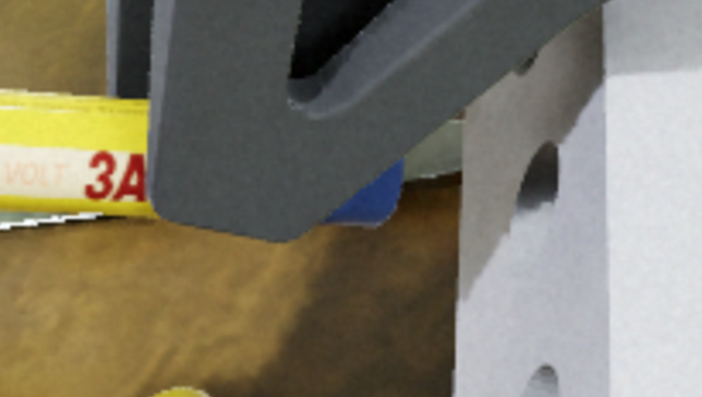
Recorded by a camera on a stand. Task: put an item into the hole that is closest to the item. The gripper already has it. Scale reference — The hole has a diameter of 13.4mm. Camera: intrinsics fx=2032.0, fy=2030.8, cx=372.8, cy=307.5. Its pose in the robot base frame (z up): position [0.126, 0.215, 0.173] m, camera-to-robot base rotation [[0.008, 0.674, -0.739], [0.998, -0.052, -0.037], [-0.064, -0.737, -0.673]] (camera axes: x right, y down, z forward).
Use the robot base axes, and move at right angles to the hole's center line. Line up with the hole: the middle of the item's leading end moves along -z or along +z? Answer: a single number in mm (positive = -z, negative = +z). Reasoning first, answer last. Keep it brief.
Move down in the image ≈ 0.0 mm, along [0.60, -0.29, -0.74]
Move farther from the camera ≈ -0.1 mm, along [-0.80, -0.22, -0.56]
z: 0.0 × -0.74 + -0.1 × -0.56 = 0.1 mm
Answer: -0.1

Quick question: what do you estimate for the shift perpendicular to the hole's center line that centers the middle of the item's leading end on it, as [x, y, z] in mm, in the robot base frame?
[0.1, 0.0, 0.1]

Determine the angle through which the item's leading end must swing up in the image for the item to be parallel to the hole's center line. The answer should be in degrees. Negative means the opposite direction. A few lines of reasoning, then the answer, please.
Leading end at [388, 172]
30 mm back along its center line: [83, 155]
If it were straight, that would be at [72, 94]
The difference has a component of 55.3 px down in the image
At about 11.31 px/mm, that's 55.3 / 11.31 = 4.9 mm
Its rear end leans asin(4.9 / 30) = 9° that way, so its leading end points up in the image
Answer: -9

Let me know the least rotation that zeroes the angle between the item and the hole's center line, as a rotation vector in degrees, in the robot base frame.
[2, -7, -18]

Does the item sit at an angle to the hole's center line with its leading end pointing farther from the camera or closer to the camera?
farther

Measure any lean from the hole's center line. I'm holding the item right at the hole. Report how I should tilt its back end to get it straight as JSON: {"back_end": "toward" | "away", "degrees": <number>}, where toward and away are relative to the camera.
{"back_end": "away", "degrees": 17}

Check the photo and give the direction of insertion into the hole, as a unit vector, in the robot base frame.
[0.00, 0.93, -0.37]
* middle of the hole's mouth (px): [533, 209]
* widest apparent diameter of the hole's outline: 142 px
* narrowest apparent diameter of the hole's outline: 39 px
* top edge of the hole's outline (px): [550, 140]
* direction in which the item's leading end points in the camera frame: [0.88, 0.02, 0.47]
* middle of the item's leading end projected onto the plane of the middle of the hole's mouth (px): [533, 209]
